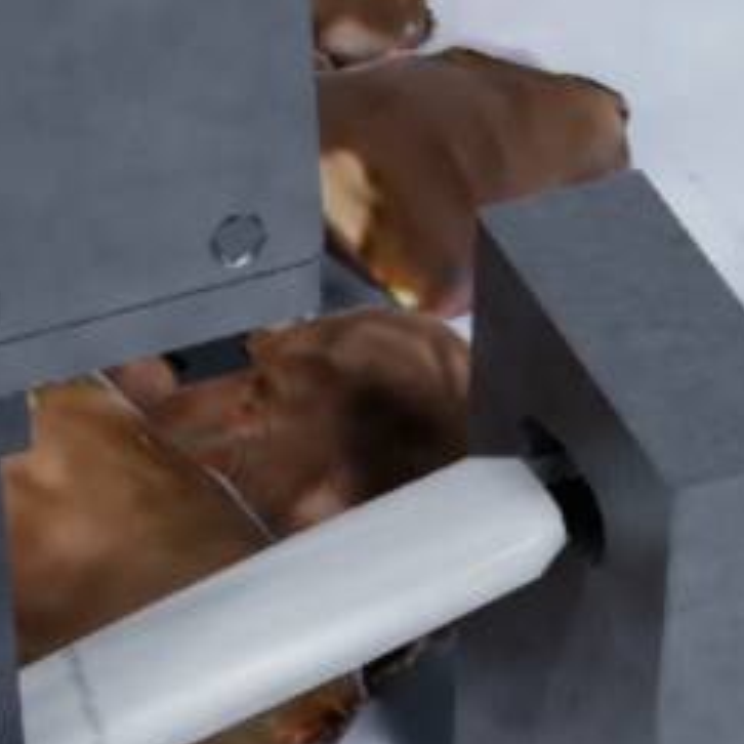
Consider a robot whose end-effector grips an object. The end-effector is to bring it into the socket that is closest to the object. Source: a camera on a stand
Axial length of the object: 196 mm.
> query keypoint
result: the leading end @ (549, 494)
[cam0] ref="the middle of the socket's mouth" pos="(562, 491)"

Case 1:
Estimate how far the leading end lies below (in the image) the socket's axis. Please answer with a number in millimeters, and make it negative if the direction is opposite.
-0.1

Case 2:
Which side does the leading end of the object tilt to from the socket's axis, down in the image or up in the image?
up

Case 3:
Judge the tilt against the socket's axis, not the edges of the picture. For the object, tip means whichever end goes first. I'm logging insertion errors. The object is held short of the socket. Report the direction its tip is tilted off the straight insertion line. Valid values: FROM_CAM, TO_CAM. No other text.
TO_CAM

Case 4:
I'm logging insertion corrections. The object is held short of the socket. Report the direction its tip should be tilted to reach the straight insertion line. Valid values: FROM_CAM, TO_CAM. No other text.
FROM_CAM
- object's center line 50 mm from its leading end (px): (153, 680)
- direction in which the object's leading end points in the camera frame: [0.90, -0.41, 0.14]
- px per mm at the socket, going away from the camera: 3.0
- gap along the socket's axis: 1.6 mm
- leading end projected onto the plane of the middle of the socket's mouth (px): (562, 491)
